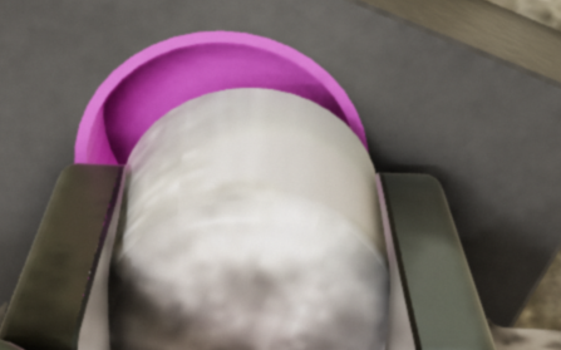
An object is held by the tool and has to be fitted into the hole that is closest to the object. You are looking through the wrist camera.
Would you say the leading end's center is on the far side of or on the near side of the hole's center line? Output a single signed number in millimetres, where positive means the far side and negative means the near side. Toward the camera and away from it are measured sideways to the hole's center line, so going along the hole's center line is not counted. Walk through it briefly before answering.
Leading end at (249, 202), hole at (222, 167)
Gap along the axis ≈ 4.7 mm
Pushed straight in, it lands at (250, 181)
Its miss has a component of 11.8 px to the far side
Scale that way ≈ 7.74 px/mm
Offset = 11.8 / 7.74 = 1.5 mm
So: 1.5
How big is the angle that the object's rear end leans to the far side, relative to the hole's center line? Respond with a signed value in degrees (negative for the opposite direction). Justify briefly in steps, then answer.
Leading end at (249, 202)
20 mm back along its center line: (249, 319)
If it were straight, that would be at (244, 308)
The difference has a component of 10.2 px to the far side
At about 8.85 px/mm, that's 10.2 / 8.85 = 1.2 mm
Its rear end leans asin(1.2 / 20) = 3° that way, so its leading end points to the near side
So: 3
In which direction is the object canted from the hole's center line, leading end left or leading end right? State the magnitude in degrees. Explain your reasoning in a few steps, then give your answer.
Leading end at (249, 202)
20 mm back along its center line: (249, 319)
If it were straight, that would be at (244, 308)
The difference has a component of 5.6 px right
At about 10.58 px/mm, that's 5.6 / 10.58 = 0.5 mm
Its rear end leans asin(0.5 / 20) = 1° that way, so its leading end points left
So: 1° left
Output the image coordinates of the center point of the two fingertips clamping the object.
(247, 254)
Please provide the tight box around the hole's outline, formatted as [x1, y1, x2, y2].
[86, 42, 356, 282]
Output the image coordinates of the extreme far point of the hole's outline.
(214, 282)
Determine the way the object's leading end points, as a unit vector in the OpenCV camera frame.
[-0.03, -0.44, 0.90]
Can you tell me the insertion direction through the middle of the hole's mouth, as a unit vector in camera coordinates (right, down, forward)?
[-0.01, -0.38, 0.92]
